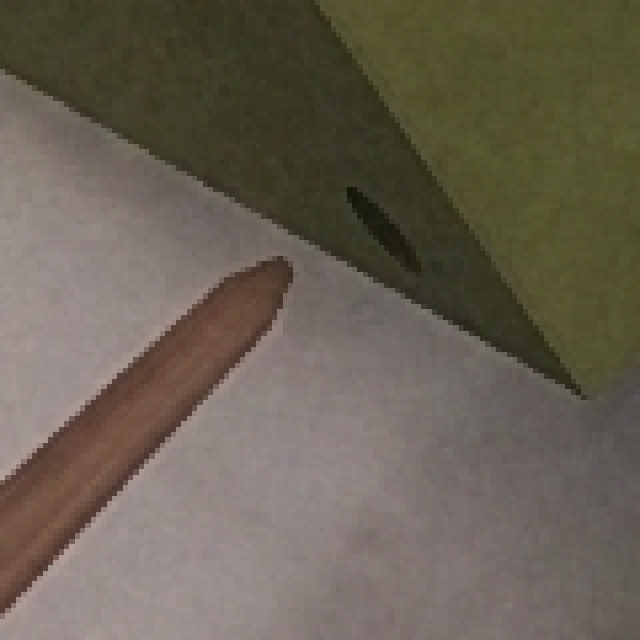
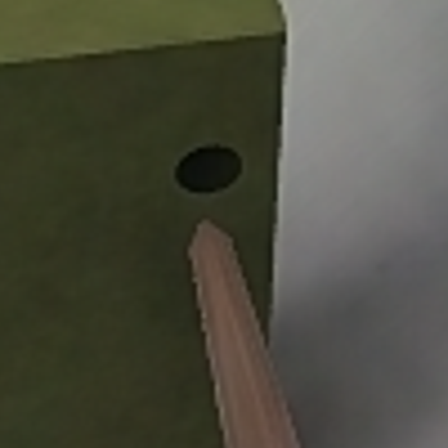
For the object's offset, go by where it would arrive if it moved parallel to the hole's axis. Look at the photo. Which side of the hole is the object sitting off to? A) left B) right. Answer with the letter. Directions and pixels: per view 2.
A
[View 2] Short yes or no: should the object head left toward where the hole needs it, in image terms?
No
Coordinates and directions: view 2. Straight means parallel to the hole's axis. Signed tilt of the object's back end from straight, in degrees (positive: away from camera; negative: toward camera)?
-12°
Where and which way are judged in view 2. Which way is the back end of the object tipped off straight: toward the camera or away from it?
The back end is tipped toward the camera.
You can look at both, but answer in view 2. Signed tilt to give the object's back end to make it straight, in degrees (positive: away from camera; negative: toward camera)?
+12°
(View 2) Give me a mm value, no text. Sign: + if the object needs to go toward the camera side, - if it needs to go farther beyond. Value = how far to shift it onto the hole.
1.8
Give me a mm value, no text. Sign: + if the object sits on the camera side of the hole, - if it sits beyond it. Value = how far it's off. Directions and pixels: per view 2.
-1.8
